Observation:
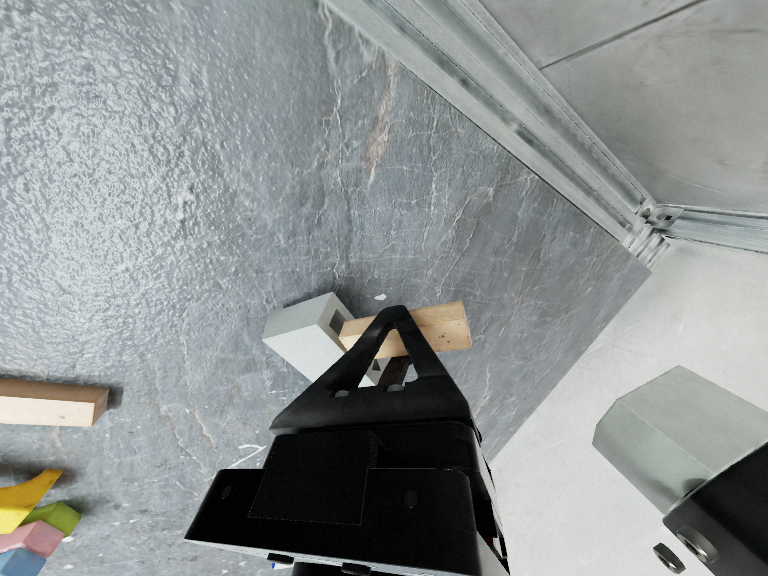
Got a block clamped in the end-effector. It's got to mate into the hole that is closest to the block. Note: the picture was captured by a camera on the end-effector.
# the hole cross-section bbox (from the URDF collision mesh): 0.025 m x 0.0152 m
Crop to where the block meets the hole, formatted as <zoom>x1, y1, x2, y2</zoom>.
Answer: <zoom>280, 250, 500, 470</zoom>
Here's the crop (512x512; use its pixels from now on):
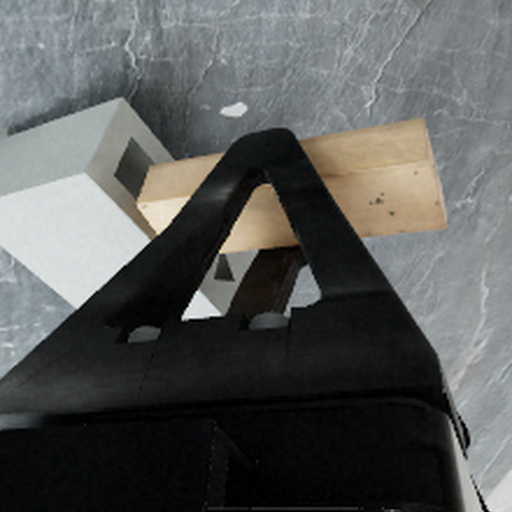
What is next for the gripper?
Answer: Tilt the block's tail end 4° up in the image and 6° toward the camera, pivoting on its leading end. Shift the block 8.8 mm up in the image. Then push it straight in.
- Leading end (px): [162, 212]
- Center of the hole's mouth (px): [148, 183]
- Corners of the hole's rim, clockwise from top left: [131, 135], [177, 190], [164, 230], [113, 175]
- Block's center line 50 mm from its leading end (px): [333, 187]
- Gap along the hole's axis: 3.0 mm
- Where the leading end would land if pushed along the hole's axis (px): [153, 214]
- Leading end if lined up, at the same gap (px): [156, 181]
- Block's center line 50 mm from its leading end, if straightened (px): [324, 175]
